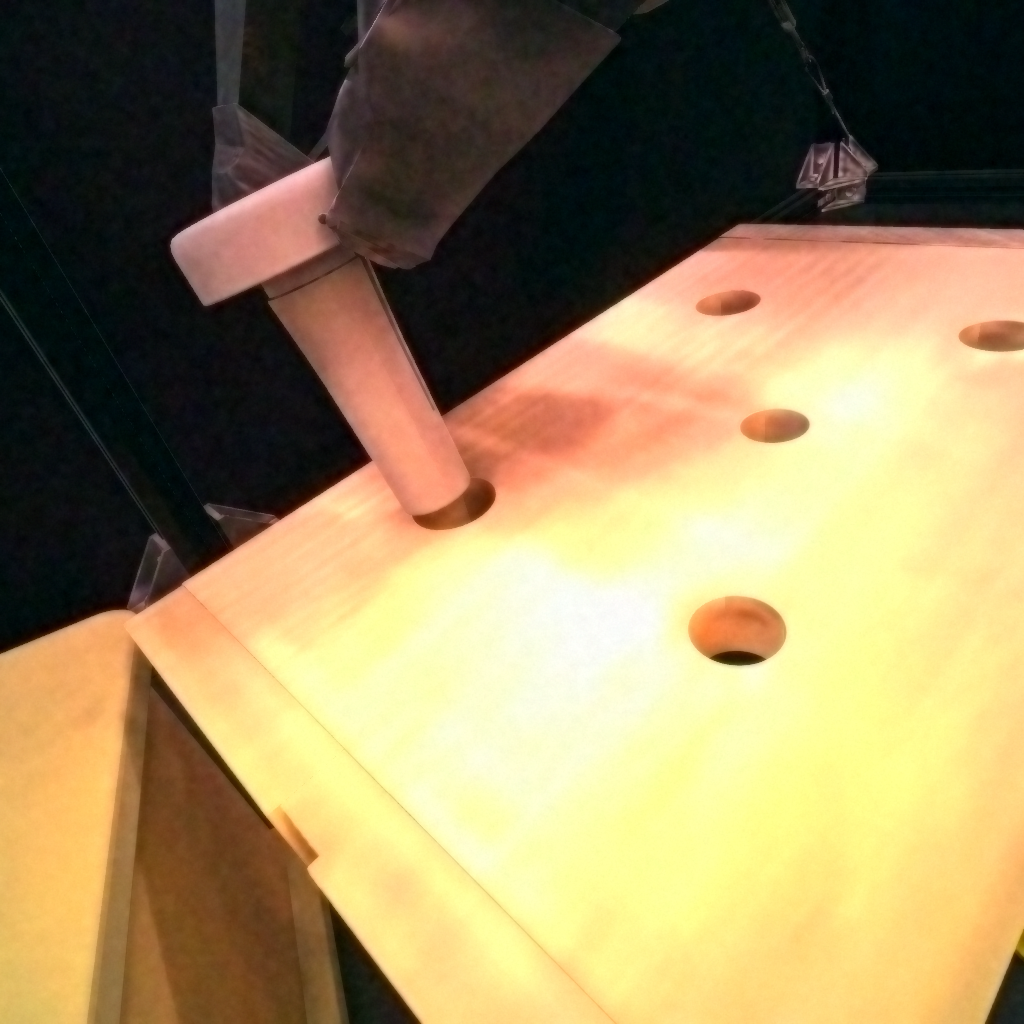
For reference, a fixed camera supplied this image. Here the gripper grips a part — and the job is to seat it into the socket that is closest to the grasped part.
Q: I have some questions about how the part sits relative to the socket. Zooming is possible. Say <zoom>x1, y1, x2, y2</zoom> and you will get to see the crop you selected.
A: <zoom>250, 250, 620, 620</zoom>
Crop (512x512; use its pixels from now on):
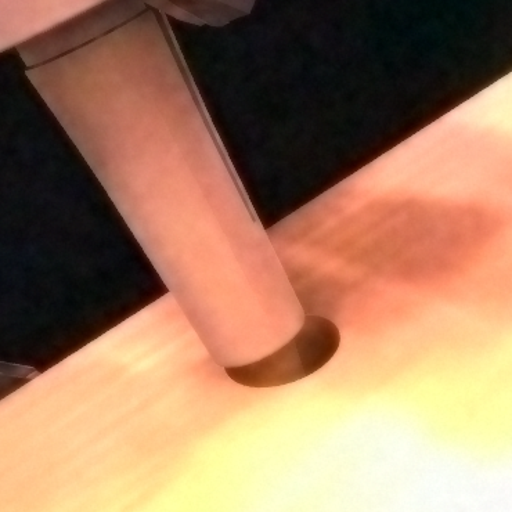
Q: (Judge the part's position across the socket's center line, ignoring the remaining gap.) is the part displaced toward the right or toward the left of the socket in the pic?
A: toward the left
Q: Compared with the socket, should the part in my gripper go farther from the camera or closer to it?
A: It should go farther from the camera.
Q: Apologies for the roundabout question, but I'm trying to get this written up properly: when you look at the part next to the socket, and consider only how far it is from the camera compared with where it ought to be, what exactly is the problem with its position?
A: It's too close to the camera
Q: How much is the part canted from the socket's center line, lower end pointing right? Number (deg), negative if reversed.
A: +8.8
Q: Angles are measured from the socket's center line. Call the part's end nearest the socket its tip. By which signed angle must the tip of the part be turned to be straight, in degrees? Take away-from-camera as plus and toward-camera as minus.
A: +8.1°
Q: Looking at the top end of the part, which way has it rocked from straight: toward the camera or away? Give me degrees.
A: Away from the camera, 8.1°
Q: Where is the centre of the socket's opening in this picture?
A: (281, 349)
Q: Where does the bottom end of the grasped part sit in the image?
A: (259, 337)
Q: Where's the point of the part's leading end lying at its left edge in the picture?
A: (214, 361)
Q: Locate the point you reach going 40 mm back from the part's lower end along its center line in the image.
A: (103, 57)
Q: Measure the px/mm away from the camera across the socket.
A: 4.0
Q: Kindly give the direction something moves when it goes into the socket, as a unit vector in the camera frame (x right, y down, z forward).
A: [0.22, 0.78, 0.58]
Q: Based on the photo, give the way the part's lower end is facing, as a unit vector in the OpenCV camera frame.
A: [0.40, 0.79, 0.47]
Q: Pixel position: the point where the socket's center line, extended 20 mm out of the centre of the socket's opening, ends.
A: (238, 222)
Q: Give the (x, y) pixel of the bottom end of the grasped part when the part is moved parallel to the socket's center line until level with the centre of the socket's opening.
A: (266, 357)
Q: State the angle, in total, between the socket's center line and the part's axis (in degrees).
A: 12.0°
